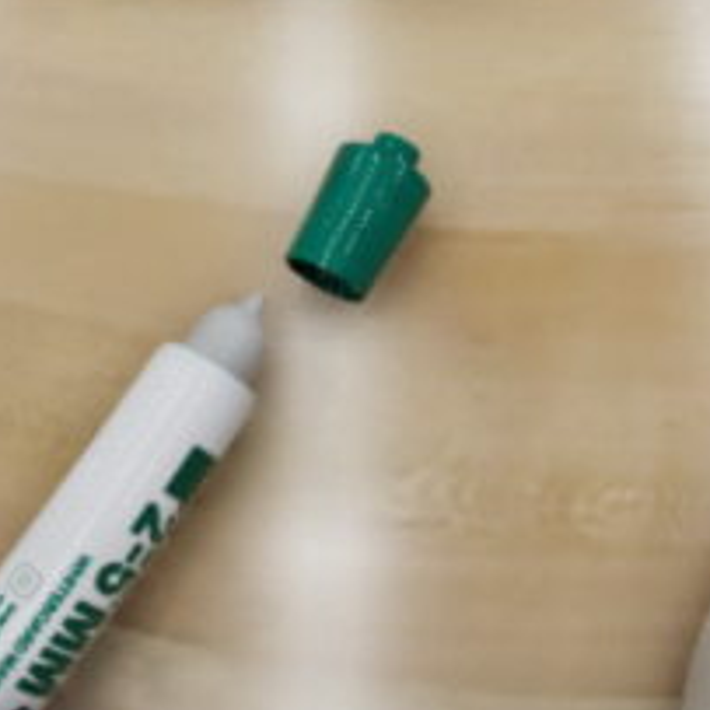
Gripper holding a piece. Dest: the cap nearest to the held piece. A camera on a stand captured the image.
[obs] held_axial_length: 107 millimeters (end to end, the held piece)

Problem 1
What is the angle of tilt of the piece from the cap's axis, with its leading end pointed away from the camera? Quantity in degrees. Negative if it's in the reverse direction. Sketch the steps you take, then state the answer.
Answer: If it were straight, the piece would be seen about 80° from end-on
It's seen about 76° from end-on
Its back end leans 80 - 76 = 4° toward the camera, so its leading end points away from the camera
Final answer: 4
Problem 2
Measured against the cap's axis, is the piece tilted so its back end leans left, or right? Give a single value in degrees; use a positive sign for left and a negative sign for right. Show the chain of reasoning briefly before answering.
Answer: Leading end at [261, 293]
50 mm back along its center line: [87, 548]
If it were straight, that would be at [98, 552]
The difference has a component of 10.6 px left
At about 6.54 px/mm, that's 10.6 / 6.54 = 1.6 mm
Its back end leans asin(1.6 / 50) = 2° that way, so its leading end points right
Final answer: 2
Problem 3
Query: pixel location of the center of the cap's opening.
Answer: [323, 280]
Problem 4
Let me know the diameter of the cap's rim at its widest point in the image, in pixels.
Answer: 84
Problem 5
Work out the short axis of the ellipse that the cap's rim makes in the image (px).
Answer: 19
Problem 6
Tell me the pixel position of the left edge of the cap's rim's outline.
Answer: [287, 259]
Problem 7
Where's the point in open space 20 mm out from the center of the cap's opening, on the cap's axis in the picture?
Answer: [261, 385]
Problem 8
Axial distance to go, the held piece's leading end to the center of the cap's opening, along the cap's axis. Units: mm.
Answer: 6.7 mm
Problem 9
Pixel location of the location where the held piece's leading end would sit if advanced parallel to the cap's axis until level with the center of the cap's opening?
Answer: [282, 259]
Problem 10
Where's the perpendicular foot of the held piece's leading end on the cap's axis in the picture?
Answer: [303, 315]
